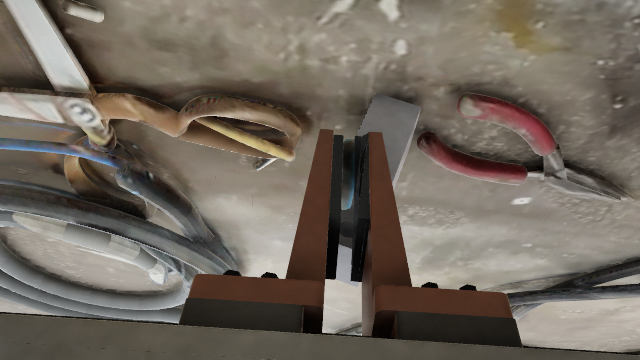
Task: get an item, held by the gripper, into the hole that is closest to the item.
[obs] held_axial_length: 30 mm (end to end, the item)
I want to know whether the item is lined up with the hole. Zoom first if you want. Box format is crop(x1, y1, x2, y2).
crop(280, 140, 410, 270)
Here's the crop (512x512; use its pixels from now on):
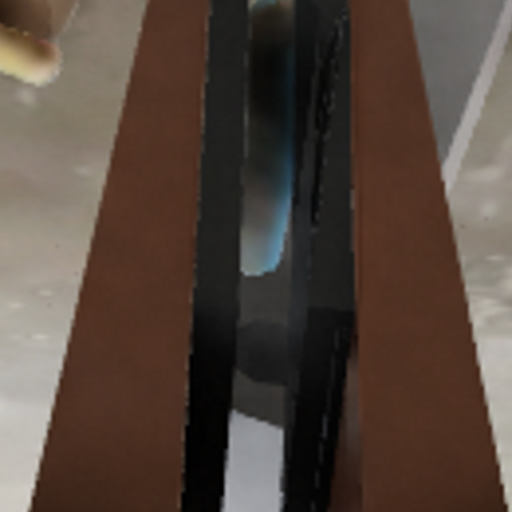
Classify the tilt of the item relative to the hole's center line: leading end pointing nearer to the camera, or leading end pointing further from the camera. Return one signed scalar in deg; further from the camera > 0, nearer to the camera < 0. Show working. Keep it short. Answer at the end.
Leading end at [252, 264]
30 mm back along its center line: [278, 3]
If it were straight, that would be at [281, 65]
The difference has a component of 66.6 px further from the camera
At about 10.28 px/mm, that's 66.6 / 10.28 = 6.5 mm
Its rear end leans asin(6.5 / 30) = 13° that way, so its leading end points nearer to the camera
=> -13
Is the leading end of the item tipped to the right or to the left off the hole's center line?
Right
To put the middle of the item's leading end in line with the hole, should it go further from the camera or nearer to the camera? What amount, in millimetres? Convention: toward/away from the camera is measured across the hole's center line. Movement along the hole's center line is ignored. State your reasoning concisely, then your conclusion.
Leading end at [252, 264], hole at [267, 352]
Gap along the axis ≈ 5.8 mm
Pushed straight in, it lands at [248, 296]
Its miss has a component of 52.1 px further from the camera
Scale that way ≈ 9.68 px/mm
Offset = 52.1 / 9.68 = 5.4 mm
=> Nearer, 5.4 mm
